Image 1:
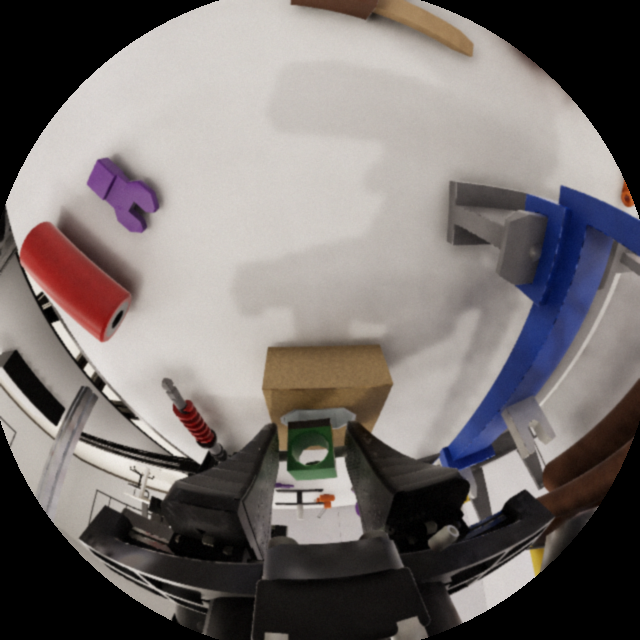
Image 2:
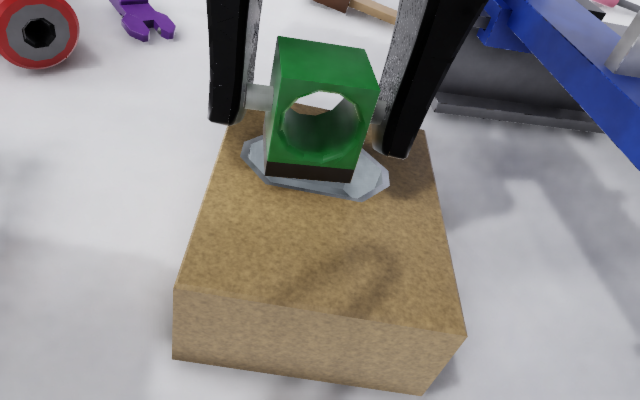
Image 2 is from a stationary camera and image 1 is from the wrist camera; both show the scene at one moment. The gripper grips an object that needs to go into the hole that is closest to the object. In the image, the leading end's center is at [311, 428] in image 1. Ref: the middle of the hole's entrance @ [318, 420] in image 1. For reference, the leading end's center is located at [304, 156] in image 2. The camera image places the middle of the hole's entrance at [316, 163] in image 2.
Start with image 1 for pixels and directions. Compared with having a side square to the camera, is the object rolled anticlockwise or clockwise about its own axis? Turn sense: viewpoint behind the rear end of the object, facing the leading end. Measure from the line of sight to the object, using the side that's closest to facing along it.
Anticlockwise
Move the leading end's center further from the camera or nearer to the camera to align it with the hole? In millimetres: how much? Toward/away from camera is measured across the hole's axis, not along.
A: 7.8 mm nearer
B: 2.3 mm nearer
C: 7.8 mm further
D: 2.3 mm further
B
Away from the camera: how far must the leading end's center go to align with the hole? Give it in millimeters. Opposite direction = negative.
-2.3
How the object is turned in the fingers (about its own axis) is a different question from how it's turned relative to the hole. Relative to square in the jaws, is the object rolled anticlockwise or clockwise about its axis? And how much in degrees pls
Anticlockwise, 9 deg
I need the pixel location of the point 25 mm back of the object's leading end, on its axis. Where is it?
[313, 470]
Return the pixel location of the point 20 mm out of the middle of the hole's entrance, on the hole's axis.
[320, 453]
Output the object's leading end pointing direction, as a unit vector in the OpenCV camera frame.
[-0.06, -0.59, 0.80]
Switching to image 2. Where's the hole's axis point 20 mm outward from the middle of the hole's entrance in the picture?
[333, 101]
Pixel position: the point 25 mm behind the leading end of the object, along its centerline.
[324, 71]
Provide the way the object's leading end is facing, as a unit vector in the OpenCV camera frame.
[-0.21, 0.73, 0.65]
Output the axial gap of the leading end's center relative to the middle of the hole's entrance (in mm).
3.6 mm
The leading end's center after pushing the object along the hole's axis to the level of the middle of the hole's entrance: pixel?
[302, 166]
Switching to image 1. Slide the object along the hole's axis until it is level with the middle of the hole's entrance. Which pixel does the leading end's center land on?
[311, 422]
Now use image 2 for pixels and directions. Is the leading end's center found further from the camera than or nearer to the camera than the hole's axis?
Nearer
